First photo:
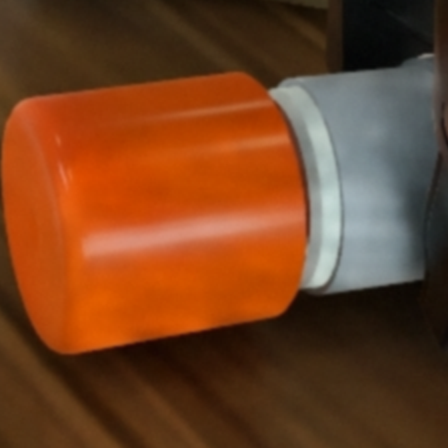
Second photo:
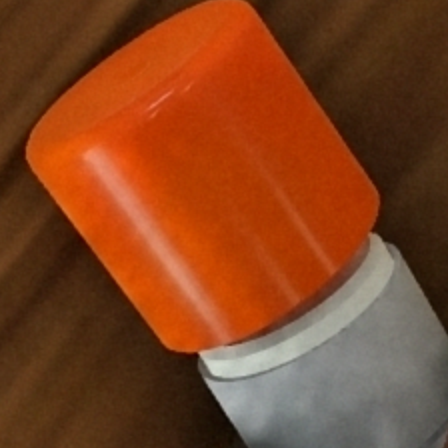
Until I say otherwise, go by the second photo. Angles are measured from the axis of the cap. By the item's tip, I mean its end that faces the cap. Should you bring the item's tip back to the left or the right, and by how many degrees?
The left, 4°

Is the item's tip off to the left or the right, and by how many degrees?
The right, 4°

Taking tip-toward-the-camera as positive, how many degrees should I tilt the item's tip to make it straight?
2 degrees

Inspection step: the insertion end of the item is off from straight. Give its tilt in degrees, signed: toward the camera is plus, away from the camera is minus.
-2°
